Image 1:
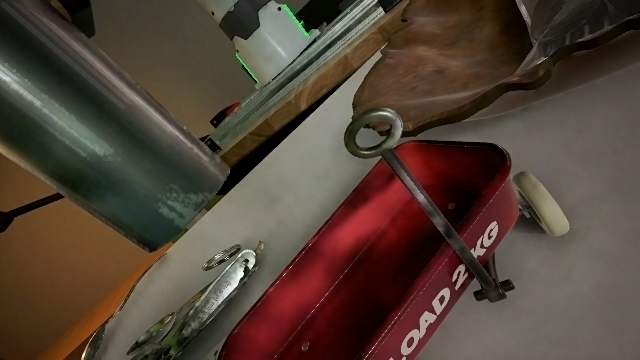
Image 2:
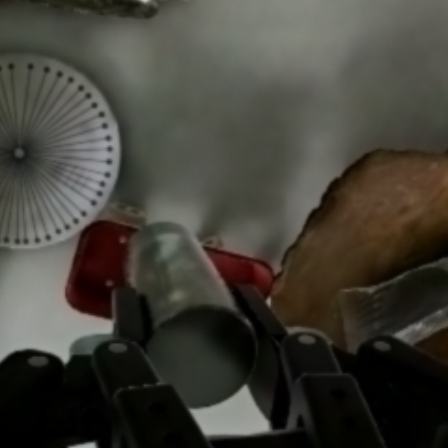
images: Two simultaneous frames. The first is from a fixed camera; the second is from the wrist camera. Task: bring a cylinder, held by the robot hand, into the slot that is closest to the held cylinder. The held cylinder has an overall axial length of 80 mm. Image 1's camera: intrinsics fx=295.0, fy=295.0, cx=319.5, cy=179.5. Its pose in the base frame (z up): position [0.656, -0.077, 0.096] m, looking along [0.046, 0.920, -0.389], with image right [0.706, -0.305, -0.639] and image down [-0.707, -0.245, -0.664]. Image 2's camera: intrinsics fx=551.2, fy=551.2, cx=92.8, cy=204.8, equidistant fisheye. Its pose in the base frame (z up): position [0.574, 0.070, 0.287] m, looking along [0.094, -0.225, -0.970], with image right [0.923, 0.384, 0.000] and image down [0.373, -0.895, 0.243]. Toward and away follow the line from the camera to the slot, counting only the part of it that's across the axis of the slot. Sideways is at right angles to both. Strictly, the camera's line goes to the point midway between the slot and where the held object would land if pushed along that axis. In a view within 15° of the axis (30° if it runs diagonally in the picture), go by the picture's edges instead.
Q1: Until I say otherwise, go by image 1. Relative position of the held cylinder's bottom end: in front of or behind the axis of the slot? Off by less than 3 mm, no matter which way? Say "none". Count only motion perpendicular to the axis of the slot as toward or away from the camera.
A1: behind

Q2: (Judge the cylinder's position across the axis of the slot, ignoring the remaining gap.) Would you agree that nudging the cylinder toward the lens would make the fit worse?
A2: No

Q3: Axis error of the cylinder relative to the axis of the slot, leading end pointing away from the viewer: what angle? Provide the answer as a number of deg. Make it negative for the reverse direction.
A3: 0

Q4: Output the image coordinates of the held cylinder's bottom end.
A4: (191, 207)

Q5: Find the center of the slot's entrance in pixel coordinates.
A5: (343, 264)

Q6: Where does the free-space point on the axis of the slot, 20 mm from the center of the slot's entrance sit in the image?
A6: (295, 221)

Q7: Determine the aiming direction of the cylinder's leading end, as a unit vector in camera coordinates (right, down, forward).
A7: [0.64, 0.67, 0.38]

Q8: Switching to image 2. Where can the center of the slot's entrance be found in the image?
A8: (172, 288)

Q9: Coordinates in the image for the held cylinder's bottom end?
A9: (162, 260)

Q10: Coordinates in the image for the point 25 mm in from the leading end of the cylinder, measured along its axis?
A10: (171, 283)

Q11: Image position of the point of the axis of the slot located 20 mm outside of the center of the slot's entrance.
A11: (178, 305)

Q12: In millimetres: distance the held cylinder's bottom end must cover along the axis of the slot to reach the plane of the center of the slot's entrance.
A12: 36.9 mm

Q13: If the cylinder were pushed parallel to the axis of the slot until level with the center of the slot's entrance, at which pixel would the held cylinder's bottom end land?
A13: (153, 233)

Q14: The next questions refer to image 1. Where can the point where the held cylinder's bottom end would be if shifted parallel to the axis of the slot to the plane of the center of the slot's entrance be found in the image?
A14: (278, 274)

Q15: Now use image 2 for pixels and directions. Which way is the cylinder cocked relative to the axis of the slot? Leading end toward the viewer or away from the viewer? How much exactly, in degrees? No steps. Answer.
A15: 0°
